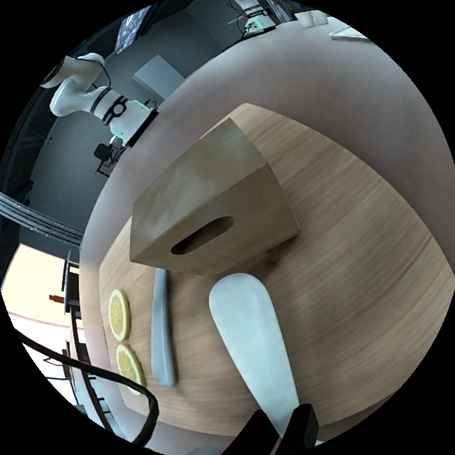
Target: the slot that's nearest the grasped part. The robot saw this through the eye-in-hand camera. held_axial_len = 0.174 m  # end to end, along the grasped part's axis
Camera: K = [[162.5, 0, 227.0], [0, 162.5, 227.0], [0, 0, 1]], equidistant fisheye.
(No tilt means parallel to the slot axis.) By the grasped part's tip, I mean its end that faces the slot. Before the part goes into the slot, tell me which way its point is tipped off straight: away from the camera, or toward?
Toward

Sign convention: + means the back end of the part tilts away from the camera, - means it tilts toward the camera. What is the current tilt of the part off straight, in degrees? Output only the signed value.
+5.8

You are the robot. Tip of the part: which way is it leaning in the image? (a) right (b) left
b

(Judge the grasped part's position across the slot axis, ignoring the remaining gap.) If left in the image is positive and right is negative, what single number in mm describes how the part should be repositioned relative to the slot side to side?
+5.7 mm

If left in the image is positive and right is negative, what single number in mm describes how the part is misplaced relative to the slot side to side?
-5.7 mm

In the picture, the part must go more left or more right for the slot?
More left

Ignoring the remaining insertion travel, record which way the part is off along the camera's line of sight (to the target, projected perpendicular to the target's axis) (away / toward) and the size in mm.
Away, 16.5 mm
